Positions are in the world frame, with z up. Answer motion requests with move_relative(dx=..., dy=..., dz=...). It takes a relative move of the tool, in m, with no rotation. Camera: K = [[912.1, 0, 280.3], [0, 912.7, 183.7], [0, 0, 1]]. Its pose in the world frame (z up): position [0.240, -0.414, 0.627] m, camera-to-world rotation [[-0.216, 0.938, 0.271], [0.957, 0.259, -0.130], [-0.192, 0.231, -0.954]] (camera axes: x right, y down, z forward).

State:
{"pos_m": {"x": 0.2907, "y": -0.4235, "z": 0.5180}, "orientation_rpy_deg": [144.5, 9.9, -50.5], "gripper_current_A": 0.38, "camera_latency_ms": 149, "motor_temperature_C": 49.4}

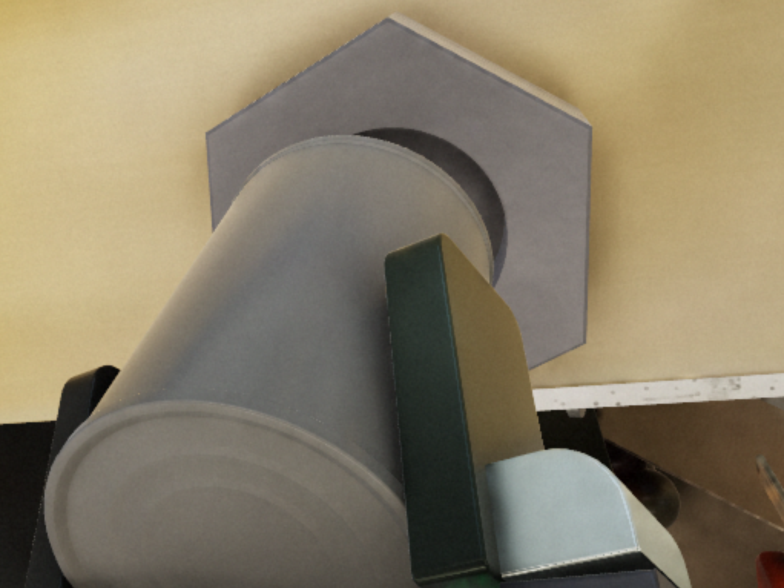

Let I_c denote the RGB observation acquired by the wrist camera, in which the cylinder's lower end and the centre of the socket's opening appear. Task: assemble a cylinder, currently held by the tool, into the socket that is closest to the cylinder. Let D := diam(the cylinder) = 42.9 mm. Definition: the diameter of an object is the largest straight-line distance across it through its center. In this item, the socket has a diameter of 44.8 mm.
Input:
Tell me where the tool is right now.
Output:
{"x": 0.2907, "y": -0.4235, "z": 0.5180}
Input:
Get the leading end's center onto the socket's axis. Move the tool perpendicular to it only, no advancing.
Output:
move_relative(dx=0.0072, dy=0.0049, dz=0.0000)
